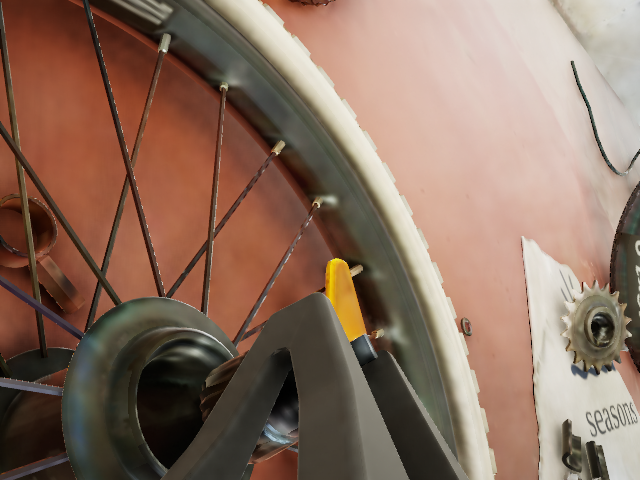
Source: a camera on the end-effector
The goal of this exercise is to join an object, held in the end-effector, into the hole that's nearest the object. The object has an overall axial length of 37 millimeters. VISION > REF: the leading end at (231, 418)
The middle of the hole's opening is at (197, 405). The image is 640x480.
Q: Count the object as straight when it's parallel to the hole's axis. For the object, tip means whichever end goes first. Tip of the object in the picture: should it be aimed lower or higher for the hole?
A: higher
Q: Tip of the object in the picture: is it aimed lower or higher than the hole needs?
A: lower
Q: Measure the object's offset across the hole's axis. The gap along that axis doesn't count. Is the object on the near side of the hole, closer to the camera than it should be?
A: No
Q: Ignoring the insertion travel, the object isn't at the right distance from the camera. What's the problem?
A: It's too far from the camera.
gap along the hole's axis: 8.0 mm
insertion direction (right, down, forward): [-0.76, 0.33, 0.56]
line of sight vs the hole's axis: 42°
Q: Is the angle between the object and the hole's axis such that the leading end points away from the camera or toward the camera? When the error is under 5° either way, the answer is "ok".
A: toward
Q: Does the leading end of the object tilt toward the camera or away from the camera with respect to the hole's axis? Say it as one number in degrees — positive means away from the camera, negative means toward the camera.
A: -9
